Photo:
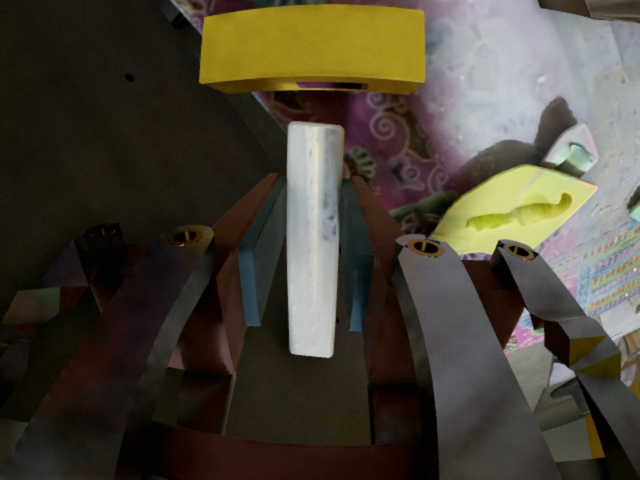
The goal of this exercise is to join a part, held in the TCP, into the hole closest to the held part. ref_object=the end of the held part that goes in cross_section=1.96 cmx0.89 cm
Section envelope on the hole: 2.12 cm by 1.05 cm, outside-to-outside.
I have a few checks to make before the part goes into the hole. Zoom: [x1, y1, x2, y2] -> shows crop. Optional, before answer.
[170, 30, 440, 300]
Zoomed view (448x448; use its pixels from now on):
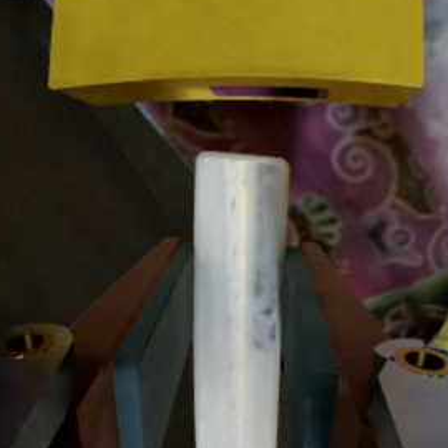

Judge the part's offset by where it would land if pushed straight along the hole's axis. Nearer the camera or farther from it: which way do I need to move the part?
Farther from it.

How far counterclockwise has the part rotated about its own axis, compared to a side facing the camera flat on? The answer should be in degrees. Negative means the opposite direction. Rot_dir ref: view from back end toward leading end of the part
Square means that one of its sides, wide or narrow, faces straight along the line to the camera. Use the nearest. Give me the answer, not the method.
3

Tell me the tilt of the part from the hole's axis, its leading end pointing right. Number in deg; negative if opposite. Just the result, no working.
0

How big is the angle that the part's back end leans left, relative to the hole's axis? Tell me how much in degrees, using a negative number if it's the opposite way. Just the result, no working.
0

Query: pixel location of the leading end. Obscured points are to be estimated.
(241, 152)

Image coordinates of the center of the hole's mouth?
(269, 91)

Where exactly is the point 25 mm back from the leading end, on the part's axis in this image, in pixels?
(237, 266)

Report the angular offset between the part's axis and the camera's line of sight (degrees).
85

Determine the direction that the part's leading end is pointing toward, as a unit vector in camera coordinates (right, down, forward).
[0.04, -0.95, -0.30]

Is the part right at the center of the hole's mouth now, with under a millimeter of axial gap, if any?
No

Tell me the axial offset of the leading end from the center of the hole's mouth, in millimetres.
14.7

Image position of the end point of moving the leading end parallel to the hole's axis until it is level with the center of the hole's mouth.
(243, 86)

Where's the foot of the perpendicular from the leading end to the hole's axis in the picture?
(267, 155)
